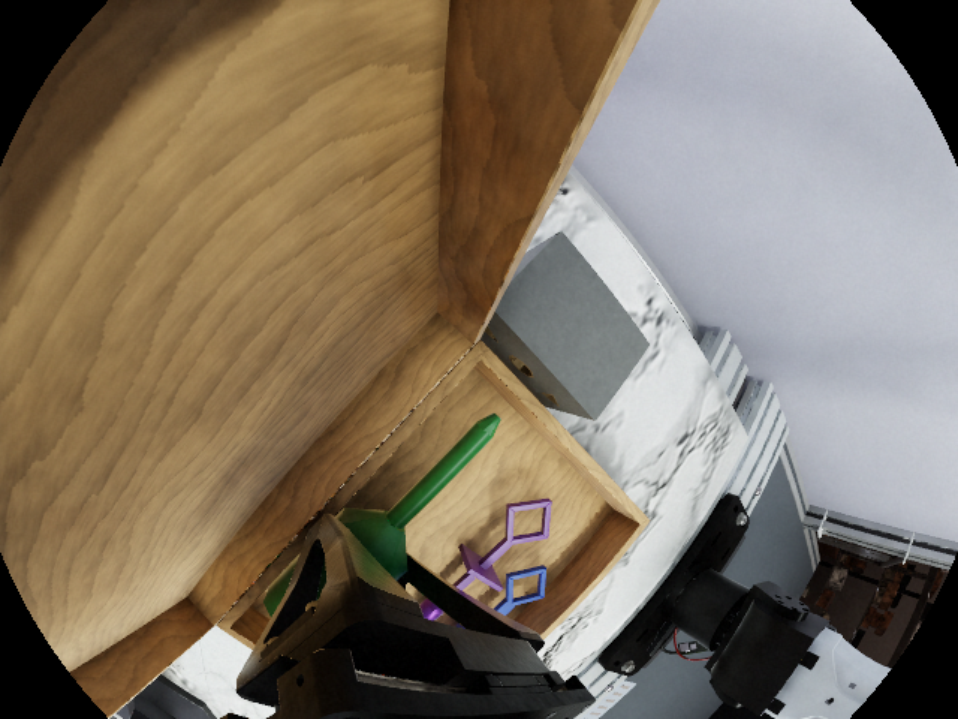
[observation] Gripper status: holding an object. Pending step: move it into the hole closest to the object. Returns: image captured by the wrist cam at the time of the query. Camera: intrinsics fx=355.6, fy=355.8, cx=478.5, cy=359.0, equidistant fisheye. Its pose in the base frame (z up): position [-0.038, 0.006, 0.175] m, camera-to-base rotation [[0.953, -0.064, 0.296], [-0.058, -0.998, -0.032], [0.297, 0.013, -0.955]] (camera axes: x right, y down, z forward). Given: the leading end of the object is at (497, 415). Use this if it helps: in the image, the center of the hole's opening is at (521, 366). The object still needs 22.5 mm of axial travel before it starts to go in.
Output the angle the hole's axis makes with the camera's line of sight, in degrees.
75°
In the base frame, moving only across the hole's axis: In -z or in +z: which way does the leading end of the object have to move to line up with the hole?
-z
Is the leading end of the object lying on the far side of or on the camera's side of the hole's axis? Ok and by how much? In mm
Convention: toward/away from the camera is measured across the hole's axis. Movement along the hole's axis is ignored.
Unclear from this view: somewhere between 12 mm to the camera's side and 1 mm to the camera's side. I'd look again from closer, or from another side.
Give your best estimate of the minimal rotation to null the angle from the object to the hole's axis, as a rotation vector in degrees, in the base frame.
[-3, 4, 0]
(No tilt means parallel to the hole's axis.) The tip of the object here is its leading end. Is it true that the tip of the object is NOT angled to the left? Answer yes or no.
yes
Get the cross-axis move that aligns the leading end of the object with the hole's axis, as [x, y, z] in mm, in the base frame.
[-3.2, 3.5, -4.8]
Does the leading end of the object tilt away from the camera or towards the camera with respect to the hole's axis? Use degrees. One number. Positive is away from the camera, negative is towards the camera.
-5
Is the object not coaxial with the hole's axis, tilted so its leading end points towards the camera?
yes
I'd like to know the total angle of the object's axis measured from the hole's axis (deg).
5°
